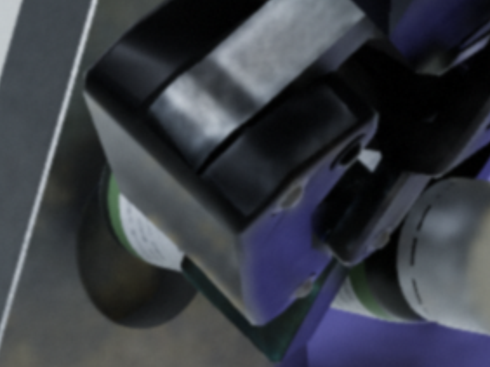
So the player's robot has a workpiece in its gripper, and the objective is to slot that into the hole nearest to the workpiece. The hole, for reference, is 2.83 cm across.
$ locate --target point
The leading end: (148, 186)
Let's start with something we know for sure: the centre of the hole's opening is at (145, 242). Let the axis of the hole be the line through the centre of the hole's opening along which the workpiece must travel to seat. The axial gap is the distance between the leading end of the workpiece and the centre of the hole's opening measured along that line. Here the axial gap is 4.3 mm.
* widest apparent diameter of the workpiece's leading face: 141 px
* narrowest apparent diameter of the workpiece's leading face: 104 px
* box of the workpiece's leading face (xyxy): [94, 116, 200, 256]
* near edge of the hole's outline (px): (76, 234)
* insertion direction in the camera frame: [-0.57, -0.06, 0.82]
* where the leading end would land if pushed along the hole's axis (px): (131, 184)
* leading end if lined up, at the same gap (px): (161, 244)

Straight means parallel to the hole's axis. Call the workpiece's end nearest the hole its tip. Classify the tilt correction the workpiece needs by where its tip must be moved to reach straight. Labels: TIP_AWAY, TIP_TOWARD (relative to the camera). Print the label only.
TIP_AWAY

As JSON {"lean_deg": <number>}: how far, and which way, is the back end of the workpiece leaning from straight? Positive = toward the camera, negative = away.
{"lean_deg": -3.8}

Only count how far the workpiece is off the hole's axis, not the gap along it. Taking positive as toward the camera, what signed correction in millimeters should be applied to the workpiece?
-4.2 mm

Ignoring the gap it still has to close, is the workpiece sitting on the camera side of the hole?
Yes

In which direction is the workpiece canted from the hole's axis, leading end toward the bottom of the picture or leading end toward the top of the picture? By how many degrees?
up, 3.9°

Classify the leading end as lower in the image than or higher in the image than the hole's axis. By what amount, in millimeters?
higher, 9.0 mm

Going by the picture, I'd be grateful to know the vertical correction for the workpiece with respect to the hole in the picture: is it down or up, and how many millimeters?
Down, 9.0 mm
